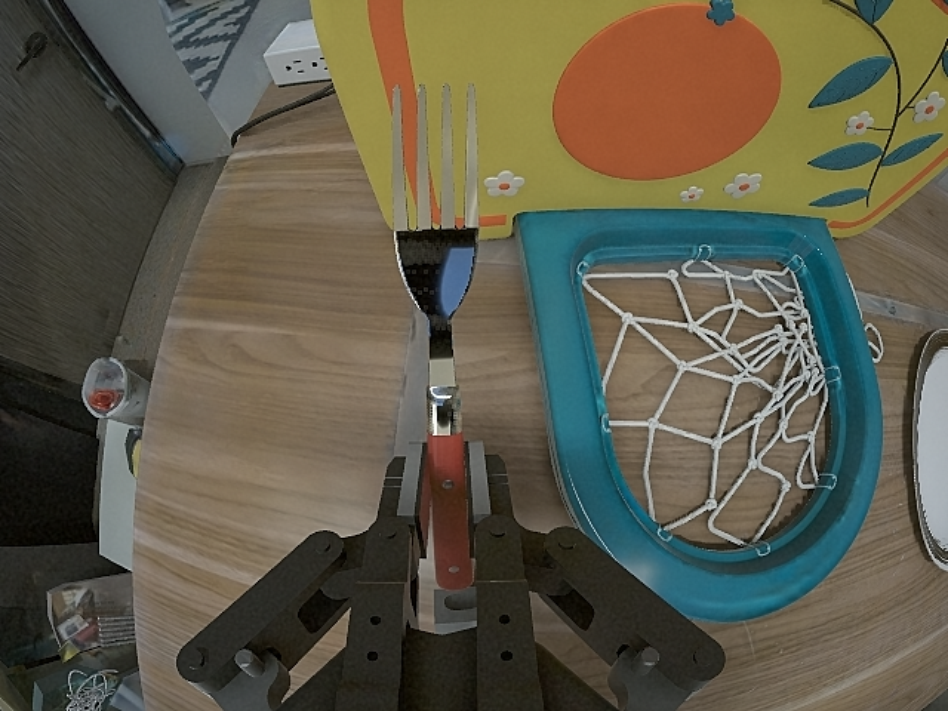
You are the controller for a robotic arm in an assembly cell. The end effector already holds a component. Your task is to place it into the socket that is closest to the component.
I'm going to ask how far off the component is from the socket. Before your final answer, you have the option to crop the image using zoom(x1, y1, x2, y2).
zoom(360, 470, 540, 650)
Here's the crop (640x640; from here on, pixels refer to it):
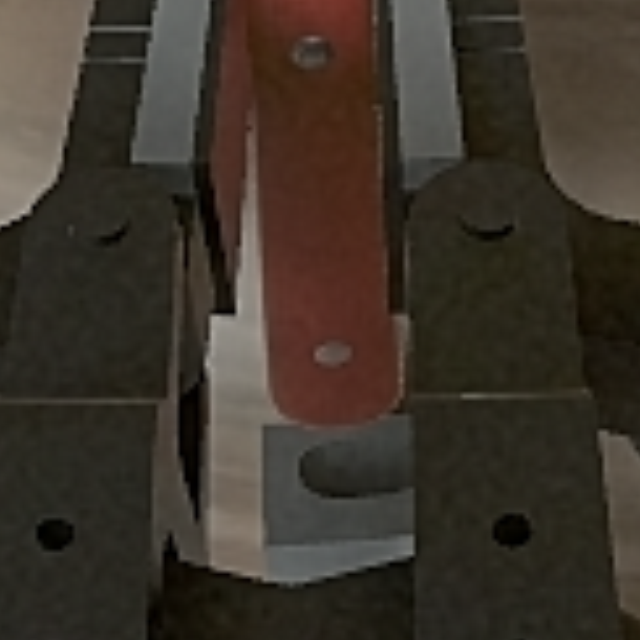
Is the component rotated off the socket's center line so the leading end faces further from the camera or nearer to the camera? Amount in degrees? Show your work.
Leading end at x=337, y=412
50 mm back along its center line: x=318, y=143
If it were straight, that would be at x=307, y=121
The difference has a component of 21.8 px nearer to the camera
At about 5.46 px/mm, that's 21.8 / 5.46 = 4.0 mm
Its tail end leans asin(4.0 / 50) = 5° that way, so its leading end points further from the camera
=> 5° further
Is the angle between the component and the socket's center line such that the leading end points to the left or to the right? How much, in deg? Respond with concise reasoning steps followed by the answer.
Leading end at x=337, y=412
50 mm back along its center line: x=318, y=143
If it were straight, that would be at x=307, y=121
The difference has a component of 9.4 px to the right
At about 9.07 px/mm, that's 9.4 / 9.07 = 1.0 mm
Its tail end leans asin(1.0 / 50) = 1° that way, so its leading end points to the left
=> 1° left
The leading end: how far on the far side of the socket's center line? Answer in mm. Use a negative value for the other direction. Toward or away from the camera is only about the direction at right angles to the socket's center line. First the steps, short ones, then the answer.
Leading end at x=337, y=412, socket at x=363, y=466
Gap along the axis ≈ 17.6 mm
Pushed straight in, it lands at x=346, y=491
Its miss has a component of 22.9 px nearer to the camera
Scale that way ≈ 5.32 px/mm
Offset = 22.9 / 5.32 = 4.3 mm
=> -4.3
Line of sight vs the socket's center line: 39°
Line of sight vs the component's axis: 37°
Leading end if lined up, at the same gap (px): x=355, y=387
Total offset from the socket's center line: 5.1 mm
